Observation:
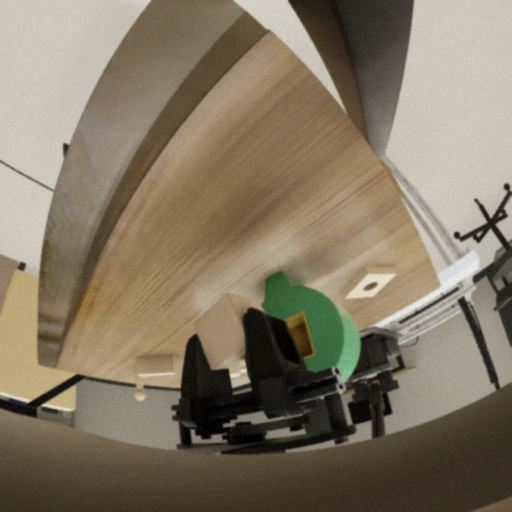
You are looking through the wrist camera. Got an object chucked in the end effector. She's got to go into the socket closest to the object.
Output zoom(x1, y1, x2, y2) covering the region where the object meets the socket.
zoom(180, 270, 350, 440)
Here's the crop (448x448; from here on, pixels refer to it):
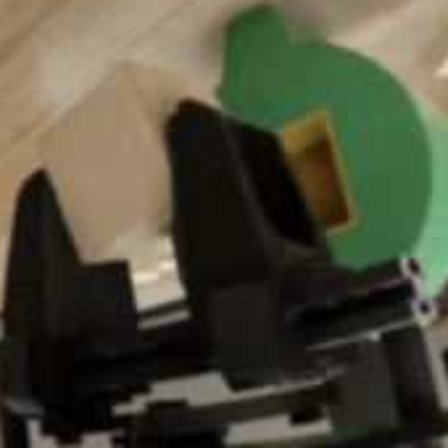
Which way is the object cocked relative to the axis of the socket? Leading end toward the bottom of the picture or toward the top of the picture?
Up
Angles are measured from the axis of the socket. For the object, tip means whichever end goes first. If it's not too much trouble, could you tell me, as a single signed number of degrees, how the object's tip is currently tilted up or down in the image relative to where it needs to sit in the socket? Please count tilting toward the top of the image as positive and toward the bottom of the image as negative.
+8.1°
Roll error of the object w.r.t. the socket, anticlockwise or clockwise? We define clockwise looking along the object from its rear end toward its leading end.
Anticlockwise
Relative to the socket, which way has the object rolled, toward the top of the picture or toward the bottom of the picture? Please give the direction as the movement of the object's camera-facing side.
Up
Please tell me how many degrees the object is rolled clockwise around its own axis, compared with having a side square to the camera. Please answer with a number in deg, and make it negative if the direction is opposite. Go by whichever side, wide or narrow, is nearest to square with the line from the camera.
-33.8
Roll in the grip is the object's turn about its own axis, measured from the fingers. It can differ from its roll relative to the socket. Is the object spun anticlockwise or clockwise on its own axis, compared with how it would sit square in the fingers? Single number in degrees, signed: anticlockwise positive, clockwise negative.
+13.6
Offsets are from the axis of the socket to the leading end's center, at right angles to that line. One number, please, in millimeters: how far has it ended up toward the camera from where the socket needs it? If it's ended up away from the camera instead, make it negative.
-1.5 mm
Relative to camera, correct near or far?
Near
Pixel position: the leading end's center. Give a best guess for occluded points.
[188, 168]
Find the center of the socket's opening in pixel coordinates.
[286, 187]
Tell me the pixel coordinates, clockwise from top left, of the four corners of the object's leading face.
[120, 150], [207, 77], [269, 186], [169, 255]
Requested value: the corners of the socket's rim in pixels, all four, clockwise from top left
[228, 156], [322, 114], [351, 220], [248, 256]
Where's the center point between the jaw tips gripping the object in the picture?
[137, 148]
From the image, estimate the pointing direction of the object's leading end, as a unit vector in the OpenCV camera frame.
[0.57, 0.26, 0.78]
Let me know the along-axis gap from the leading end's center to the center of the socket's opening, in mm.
40.4 mm
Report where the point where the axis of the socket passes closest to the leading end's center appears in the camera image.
[195, 162]
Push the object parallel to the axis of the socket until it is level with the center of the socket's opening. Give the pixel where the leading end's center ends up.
[279, 192]
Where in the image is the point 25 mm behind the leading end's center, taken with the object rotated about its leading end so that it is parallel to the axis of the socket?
[111, 145]
